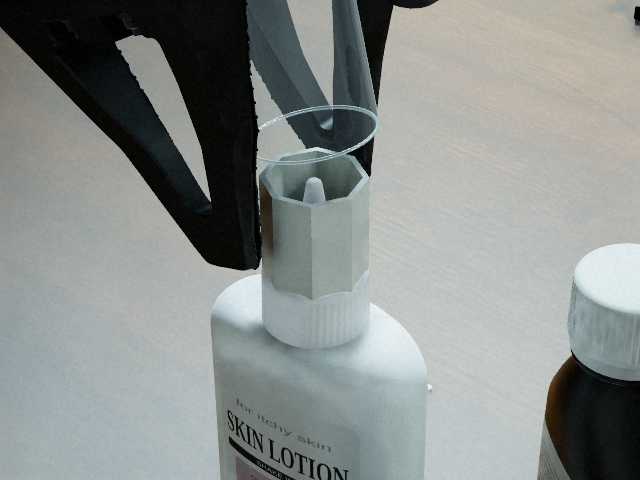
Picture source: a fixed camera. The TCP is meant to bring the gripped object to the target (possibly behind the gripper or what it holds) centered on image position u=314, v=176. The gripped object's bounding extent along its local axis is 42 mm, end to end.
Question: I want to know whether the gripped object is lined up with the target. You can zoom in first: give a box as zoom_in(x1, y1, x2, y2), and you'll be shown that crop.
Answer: zoom_in(150, 0, 480, 330)
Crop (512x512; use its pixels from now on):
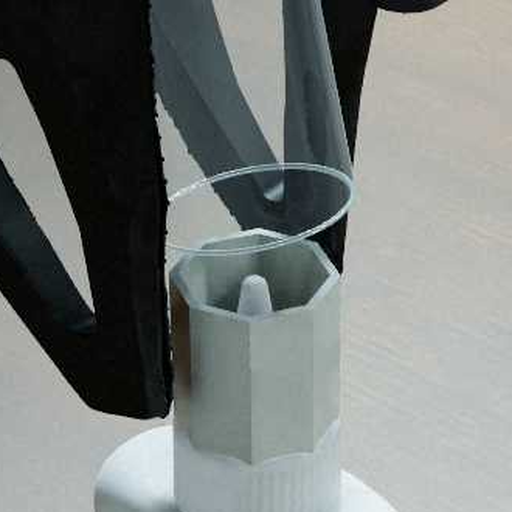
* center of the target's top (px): (254, 274)
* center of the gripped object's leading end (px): (252, 210)
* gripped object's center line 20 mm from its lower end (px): (227, 83)
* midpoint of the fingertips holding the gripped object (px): (216, 334)
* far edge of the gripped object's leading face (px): (254, 169)
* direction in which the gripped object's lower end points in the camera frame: [0.18, 0.88, 0.44]
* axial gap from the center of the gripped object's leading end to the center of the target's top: 11.6 mm
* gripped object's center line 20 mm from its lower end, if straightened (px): (250, 90)
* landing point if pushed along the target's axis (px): (253, 276)
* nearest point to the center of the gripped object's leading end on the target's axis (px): (253, 207)

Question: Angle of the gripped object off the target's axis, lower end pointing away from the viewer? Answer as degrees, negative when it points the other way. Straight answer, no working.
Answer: -8.7

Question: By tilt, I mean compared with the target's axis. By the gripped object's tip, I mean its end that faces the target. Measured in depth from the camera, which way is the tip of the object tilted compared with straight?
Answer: Toward the camera

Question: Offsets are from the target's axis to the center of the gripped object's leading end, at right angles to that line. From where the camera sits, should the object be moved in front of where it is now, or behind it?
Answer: behind

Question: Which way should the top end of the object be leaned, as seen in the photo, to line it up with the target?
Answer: Right

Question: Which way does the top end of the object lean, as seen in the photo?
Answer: Left
